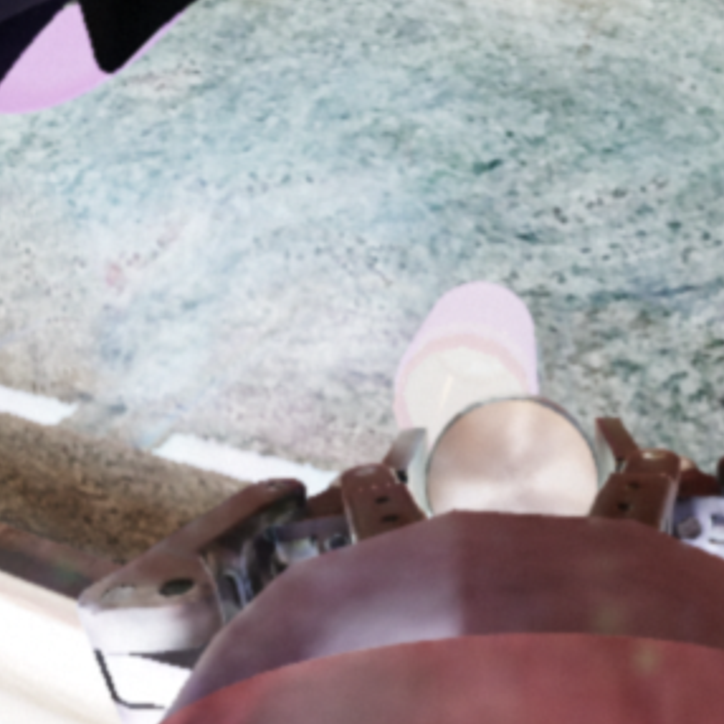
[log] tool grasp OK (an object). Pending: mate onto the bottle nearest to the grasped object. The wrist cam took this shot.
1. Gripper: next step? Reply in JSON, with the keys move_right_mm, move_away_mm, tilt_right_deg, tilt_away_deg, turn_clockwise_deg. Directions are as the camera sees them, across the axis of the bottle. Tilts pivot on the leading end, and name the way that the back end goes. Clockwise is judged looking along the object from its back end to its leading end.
{"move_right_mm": -16.2, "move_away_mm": -11.8, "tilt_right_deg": 2, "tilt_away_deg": 14, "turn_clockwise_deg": 0}
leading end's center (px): (513, 474)
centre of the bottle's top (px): (461, 409)
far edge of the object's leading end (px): (501, 553)
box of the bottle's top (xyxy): [394, 343, 530, 471]
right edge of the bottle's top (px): (530, 418)
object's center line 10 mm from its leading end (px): (512, 482)
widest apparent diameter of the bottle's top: 137 px
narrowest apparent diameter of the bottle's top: 127 px
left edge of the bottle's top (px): (393, 401)
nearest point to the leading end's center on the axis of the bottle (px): (457, 426)
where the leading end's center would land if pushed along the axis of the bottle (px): (513, 455)
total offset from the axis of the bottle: 20 mm
